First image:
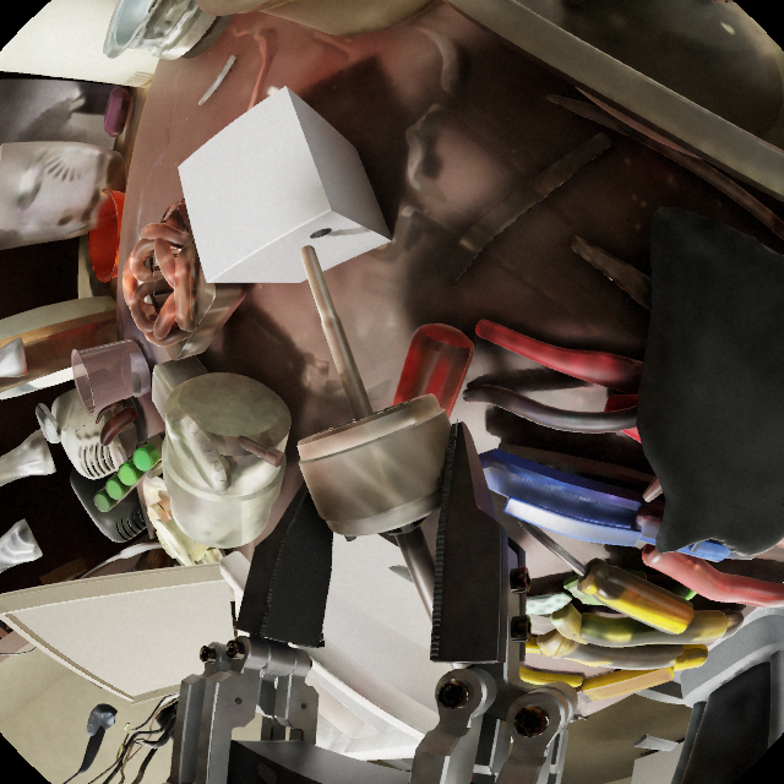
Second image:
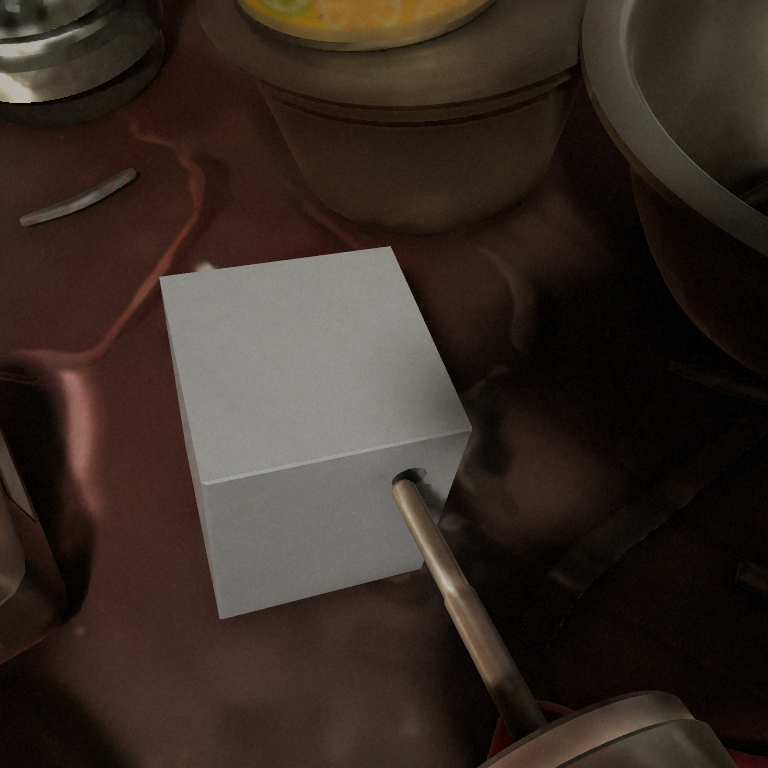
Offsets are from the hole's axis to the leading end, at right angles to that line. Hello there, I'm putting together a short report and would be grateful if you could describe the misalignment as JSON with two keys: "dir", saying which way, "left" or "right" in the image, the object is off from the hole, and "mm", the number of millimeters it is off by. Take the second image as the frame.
{"dir": "left", "mm": 2}
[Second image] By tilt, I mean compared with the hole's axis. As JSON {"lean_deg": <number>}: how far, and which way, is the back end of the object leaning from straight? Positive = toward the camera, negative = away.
{"lean_deg": 8}
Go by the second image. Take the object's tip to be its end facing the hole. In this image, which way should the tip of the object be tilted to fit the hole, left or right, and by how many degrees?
Right, 6 degrees
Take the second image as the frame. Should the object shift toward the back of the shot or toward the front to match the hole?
Toward the back
